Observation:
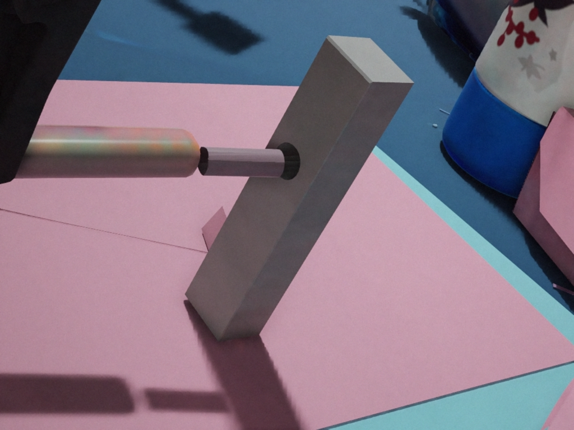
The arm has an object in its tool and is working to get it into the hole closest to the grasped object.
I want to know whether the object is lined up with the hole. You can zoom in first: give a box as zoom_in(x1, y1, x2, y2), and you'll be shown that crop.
zoom_in(180, 100, 330, 250)
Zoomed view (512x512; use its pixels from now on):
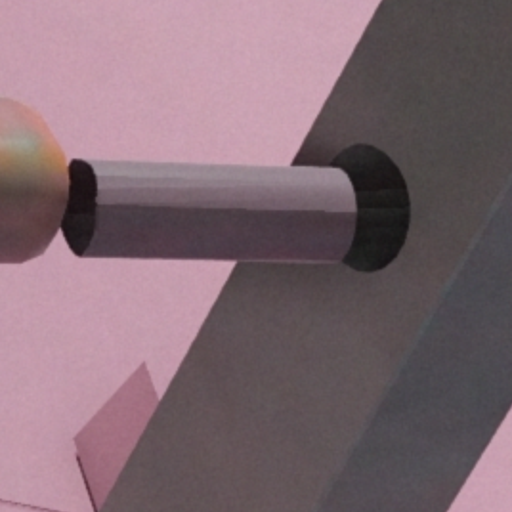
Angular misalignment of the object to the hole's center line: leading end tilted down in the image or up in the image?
down
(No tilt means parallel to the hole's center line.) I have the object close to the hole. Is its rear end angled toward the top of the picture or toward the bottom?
Top
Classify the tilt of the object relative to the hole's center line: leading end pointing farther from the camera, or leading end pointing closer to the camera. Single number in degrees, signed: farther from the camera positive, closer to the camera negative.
-14.0
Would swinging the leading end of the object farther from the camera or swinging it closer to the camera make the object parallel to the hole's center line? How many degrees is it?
farther, 14.0°
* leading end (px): (335, 215)
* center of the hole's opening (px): (364, 208)
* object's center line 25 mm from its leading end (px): (90, 214)
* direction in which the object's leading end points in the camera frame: [0.86, -0.02, 0.50]
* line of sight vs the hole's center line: 45.7°
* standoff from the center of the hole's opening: 4.0 mm
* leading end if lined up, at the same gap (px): (333, 209)
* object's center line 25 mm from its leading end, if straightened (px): (129, 224)
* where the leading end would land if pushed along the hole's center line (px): (366, 214)
